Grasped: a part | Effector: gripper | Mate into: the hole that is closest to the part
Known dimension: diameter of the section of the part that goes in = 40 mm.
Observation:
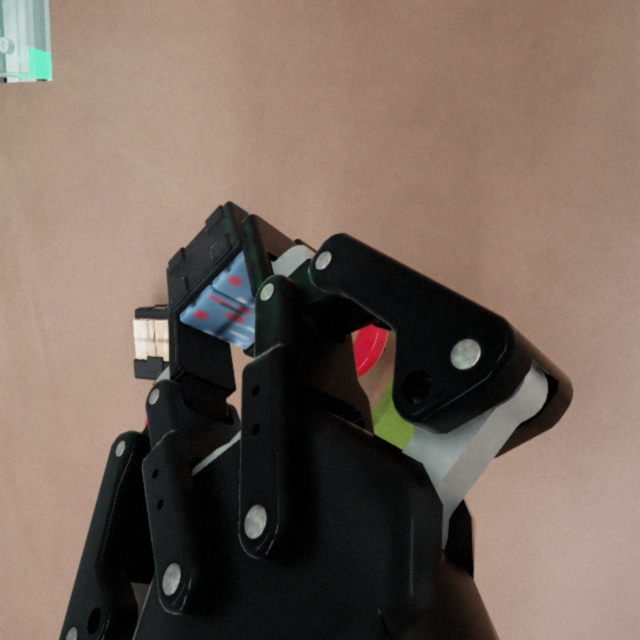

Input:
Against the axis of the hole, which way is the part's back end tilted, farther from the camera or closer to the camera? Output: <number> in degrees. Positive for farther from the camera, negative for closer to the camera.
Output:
-19
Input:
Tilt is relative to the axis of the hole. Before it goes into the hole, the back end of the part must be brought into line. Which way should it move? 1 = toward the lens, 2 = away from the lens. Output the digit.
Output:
2
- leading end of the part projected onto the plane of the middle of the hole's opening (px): (370,351)
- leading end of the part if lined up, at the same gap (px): (334,372)
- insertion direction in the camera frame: [0.79, 0.50, 0.36]
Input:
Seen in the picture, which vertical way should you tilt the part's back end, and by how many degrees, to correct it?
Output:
Up, 4°
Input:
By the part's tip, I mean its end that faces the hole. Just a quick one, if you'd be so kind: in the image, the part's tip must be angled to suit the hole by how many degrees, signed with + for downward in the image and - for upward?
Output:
+4°
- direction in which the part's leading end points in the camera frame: [0.67, 0.37, 0.64]
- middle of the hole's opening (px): (351,382)
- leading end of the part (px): (354,340)
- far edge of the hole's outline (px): (333,369)
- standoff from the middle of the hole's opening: 9.4 mm
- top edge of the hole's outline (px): (377,339)
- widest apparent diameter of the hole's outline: 101 px
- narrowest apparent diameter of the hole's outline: 48 px
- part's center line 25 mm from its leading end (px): (314,318)
